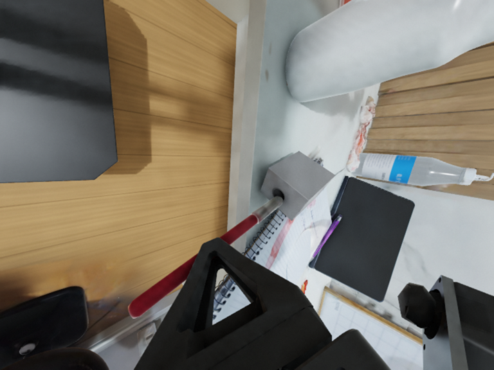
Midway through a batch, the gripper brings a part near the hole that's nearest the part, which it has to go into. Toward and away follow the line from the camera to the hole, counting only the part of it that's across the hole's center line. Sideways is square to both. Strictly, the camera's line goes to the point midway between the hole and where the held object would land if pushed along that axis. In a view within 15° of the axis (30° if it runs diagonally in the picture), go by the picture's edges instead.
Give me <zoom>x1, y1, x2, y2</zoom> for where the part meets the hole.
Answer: <zoom>230, 160, 330, 260</zoom>
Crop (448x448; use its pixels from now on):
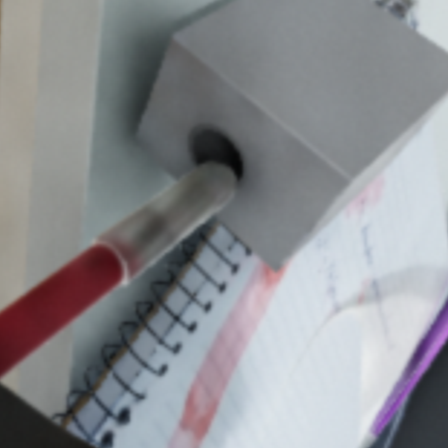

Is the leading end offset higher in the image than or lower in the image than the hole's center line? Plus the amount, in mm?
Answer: 5 mm lower

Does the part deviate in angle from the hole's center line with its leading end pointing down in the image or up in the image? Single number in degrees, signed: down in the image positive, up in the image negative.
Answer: 0

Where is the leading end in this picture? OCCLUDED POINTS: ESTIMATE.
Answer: (227, 173)

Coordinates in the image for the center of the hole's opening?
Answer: (216, 157)

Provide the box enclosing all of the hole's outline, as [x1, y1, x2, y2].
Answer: [192, 129, 243, 184]

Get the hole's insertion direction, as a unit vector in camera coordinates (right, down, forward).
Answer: [0.73, -0.43, 0.53]

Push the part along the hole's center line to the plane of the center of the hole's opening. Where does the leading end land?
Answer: (228, 172)
